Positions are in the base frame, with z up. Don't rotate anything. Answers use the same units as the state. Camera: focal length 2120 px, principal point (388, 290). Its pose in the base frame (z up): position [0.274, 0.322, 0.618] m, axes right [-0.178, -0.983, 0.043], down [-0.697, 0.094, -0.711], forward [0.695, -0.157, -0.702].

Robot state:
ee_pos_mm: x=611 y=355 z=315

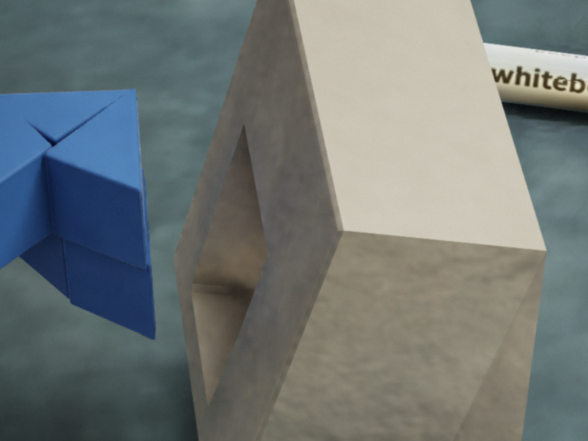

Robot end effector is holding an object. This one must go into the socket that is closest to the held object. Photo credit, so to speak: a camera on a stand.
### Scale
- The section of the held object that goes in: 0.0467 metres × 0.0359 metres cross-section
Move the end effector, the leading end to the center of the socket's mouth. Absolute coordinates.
x=601 y=339 z=306
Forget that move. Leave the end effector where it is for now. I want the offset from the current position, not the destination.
x=0 y=0 z=0
